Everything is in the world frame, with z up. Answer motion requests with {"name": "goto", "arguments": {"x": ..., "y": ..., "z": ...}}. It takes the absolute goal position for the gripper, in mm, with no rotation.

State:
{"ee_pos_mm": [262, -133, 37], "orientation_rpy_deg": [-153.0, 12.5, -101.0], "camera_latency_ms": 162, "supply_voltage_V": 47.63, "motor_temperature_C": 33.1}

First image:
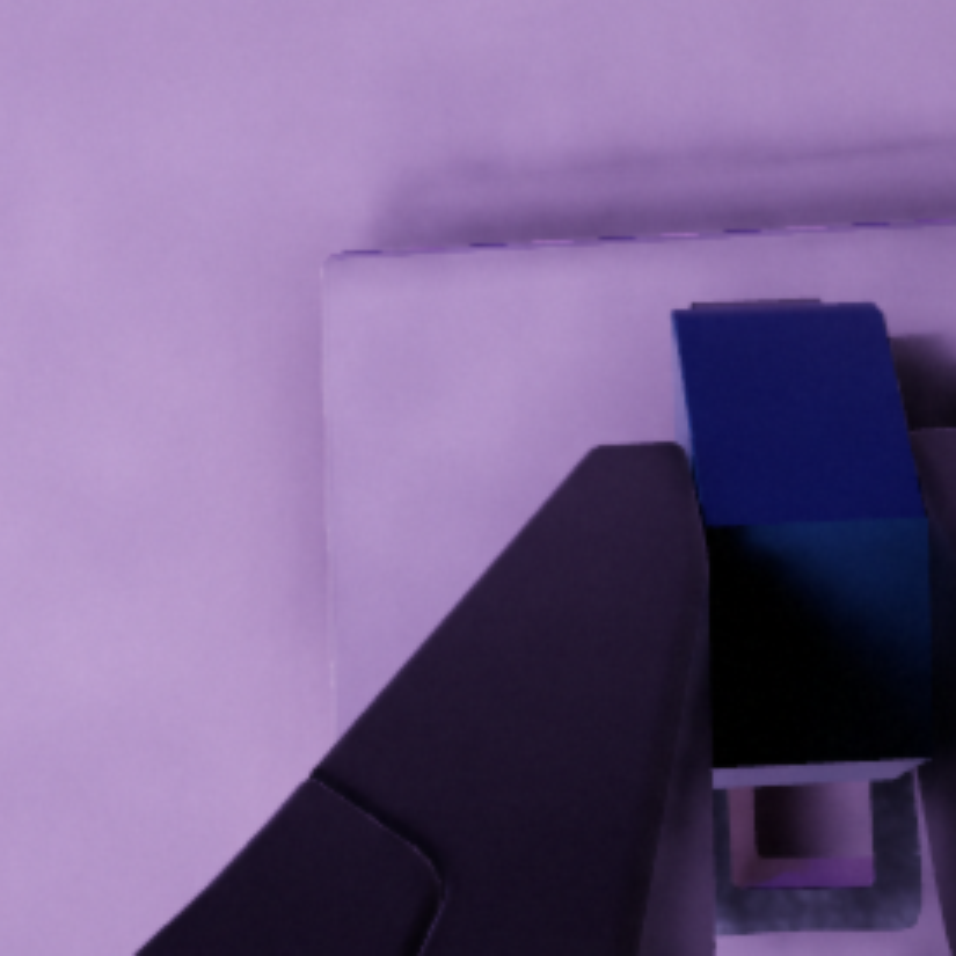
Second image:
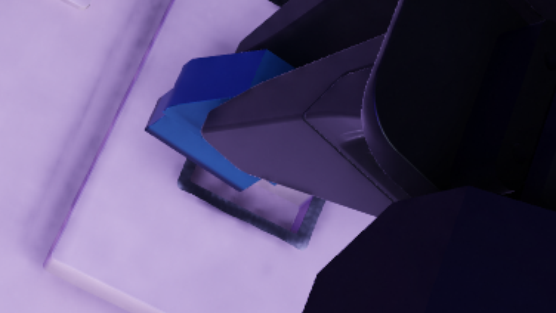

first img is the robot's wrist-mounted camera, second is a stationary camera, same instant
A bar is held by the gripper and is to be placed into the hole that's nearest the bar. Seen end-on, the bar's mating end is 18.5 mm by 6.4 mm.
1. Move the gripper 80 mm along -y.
{"name": "goto", "arguments": {"x": 262, "y": -213, "z": 37}}
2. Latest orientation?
[-153.0, 12.5, -101.0]
